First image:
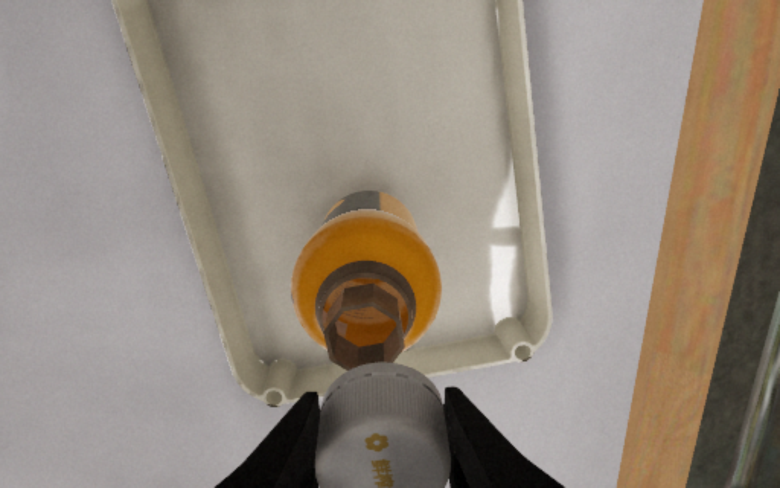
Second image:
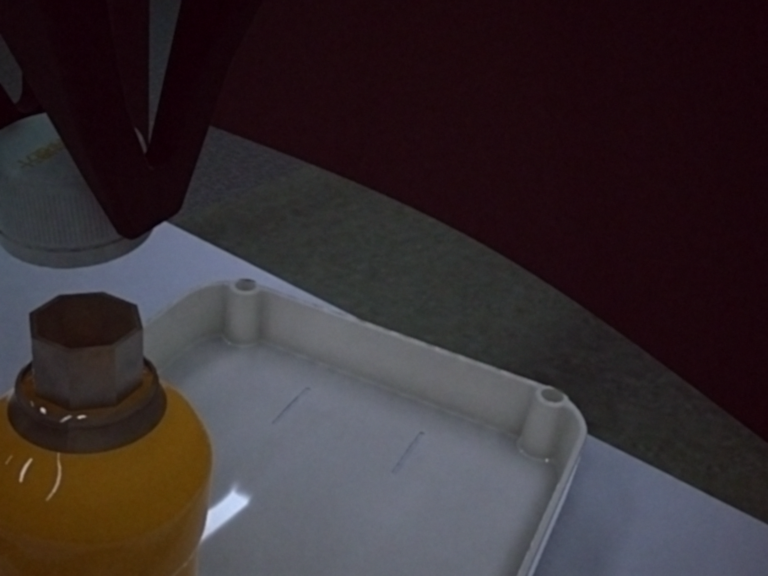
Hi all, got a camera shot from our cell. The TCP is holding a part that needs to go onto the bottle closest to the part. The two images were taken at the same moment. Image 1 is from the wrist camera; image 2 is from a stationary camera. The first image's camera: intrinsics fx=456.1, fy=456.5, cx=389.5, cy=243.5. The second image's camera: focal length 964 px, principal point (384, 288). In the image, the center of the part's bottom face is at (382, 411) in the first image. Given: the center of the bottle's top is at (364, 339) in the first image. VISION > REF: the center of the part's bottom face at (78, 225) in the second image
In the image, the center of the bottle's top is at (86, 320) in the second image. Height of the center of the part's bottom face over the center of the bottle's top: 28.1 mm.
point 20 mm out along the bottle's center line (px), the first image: (362, 375)
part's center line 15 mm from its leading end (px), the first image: (383, 459)
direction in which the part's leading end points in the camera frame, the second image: [-0.06, 0.80, 0.59]
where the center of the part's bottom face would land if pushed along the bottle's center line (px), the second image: (82, 339)
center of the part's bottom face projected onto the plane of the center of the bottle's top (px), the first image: (380, 355)

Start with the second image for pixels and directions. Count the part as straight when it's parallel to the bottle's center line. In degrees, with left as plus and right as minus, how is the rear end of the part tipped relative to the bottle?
+5°

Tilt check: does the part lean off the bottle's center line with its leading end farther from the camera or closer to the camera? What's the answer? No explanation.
farther

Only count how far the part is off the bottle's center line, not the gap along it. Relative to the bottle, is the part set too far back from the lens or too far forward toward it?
Too far forward toward the lens, 7.3 mm.

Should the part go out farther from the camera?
Yes

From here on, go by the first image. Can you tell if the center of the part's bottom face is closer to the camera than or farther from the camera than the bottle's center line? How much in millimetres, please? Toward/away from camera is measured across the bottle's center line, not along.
farther, 5.2 mm

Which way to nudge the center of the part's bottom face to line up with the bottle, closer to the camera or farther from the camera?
closer
